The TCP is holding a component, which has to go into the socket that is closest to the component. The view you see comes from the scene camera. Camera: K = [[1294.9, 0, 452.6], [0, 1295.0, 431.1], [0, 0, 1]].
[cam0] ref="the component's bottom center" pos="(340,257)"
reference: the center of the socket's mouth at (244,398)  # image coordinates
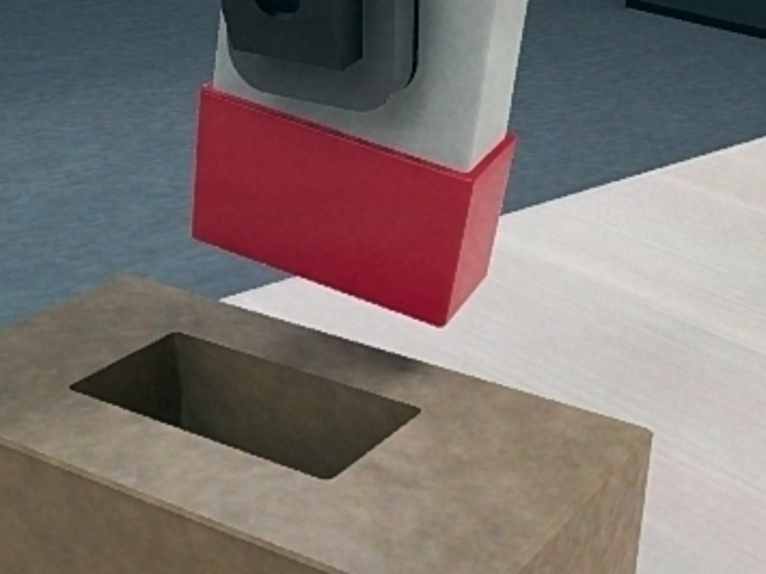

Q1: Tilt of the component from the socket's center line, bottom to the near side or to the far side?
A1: Far side
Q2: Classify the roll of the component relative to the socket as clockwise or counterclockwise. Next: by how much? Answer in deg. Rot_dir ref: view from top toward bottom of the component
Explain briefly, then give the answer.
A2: Across its bottom, its midline runs from (220,213) to (466,301)
Matched to the socket, that would run from (233,206) to (456,311)
So it's rolled about 10° counterclockwise
Answer: 10° counterclockwise
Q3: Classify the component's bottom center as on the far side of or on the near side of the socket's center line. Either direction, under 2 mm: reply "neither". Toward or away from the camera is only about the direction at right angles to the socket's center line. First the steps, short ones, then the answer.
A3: Bottom at (340,257), socket at (244,398)
Gap along the axis ≈ 12.1 mm
Pushed straight in, it lands at (341,335)
Its miss has a component of 60.8 px to the far side
Scale that way ≈ 3.27 px/mm
Offset = 60.8 / 3.27 = 18.6 mm
Answer: Far side
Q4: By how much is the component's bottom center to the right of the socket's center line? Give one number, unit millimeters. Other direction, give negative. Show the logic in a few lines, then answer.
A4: Bottom at (340,257), socket at (244,398)
Gap along the axis ≈ 12.1 mm
Pushed straight in, it lands at (341,335)
Its miss has a component of 99.2 px right
Scale that way ≈ 7.34 px/mm
Offset = 99.2 / 7.34 = 13.5 mm
Answer: 13.5
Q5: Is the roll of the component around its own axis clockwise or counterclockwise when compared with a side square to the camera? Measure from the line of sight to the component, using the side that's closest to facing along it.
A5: Clockwise
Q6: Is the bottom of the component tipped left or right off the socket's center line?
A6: Left
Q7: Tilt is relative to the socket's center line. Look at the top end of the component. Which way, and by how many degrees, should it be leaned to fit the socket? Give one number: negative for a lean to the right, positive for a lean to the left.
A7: +7°
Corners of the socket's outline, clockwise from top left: (65,387), (175,330), (425,409), (328,482)
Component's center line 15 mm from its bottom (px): (354,158)
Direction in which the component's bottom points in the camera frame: [-0.17, 0.79, 0.59]
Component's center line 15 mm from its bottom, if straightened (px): (339,152)
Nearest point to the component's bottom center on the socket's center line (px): (239,314)
